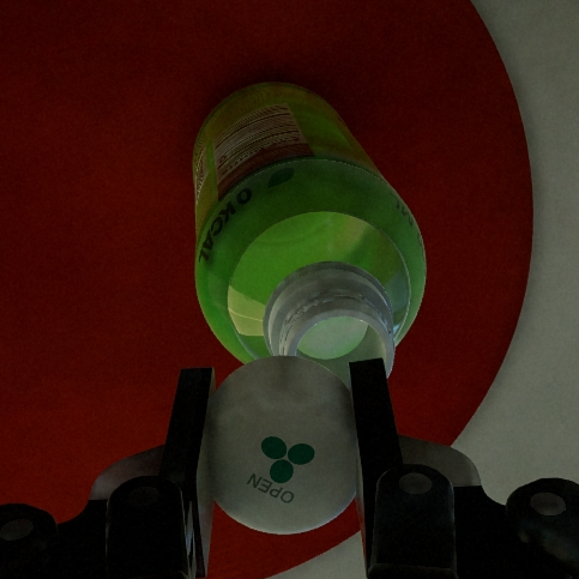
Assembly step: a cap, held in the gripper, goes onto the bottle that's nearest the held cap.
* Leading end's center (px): [282, 421]
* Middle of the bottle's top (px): [340, 359]
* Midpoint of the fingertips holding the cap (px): [282, 404]
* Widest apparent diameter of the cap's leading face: 150 px
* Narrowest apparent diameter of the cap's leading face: 134 px
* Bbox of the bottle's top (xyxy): [286, 309, 393, 406]
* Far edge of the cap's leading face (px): [300, 485]
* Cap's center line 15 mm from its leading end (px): [283, 461]
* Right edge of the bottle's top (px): [393, 345]
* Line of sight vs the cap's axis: 28.3°
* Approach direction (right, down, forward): [-0.06, -0.32, 0.94]
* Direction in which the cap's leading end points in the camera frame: [0.02, -0.31, 0.95]
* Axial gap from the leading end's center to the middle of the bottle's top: 27.8 mm
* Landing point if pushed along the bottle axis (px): [271, 361]
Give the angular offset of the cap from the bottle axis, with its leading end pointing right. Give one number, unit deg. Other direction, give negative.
4.6
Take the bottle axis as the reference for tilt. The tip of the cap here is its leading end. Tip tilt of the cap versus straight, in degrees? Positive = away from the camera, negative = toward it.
+1.9°
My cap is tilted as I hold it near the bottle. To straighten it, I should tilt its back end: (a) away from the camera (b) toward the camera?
a
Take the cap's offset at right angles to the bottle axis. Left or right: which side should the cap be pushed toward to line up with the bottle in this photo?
right
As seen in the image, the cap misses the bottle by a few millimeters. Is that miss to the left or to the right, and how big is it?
To the left, 15.2 mm
